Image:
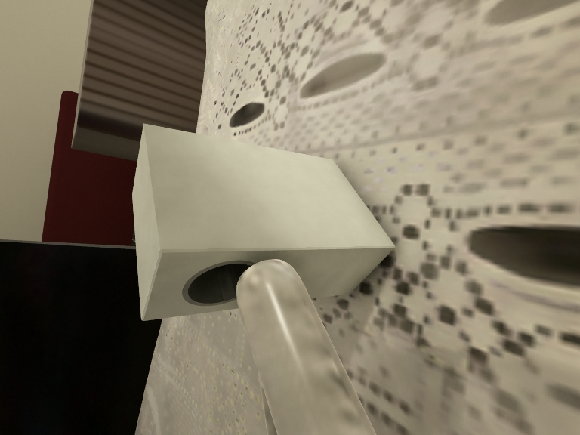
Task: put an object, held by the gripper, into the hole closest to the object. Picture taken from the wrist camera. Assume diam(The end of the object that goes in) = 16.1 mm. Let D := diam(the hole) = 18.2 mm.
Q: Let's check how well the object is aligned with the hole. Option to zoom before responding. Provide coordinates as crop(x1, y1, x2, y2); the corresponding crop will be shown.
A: crop(70, 125, 380, 435)
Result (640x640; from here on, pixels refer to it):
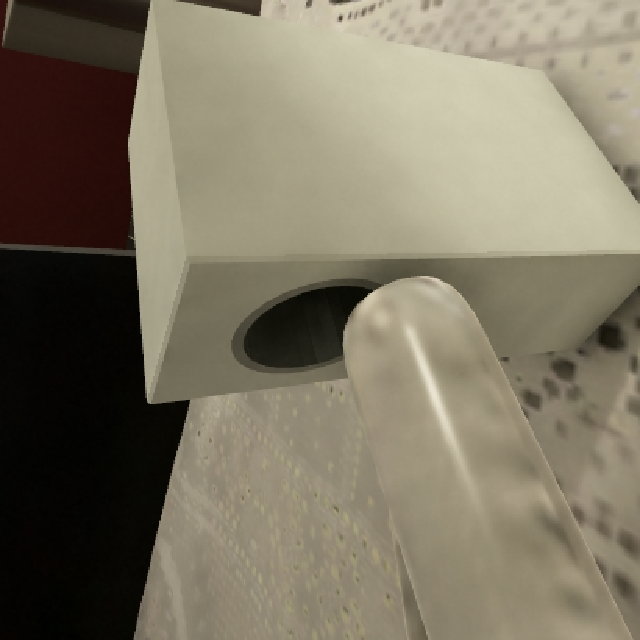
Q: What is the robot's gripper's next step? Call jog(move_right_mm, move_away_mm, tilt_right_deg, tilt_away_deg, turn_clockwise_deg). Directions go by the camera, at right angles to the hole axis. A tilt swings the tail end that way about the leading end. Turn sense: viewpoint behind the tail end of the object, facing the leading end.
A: jog(-9.9, 6.0, -1, -1, 0)
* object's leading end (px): [396, 302]
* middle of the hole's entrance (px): [318, 329]
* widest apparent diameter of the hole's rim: 150 px
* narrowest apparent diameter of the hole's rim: 72 px
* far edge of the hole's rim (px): [331, 359]
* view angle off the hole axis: 60.6°
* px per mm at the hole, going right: 8.2
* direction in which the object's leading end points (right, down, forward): [-0.38, -0.73, 0.57]
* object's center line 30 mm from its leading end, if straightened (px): [496, 575]
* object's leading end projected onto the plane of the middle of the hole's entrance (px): [387, 279]
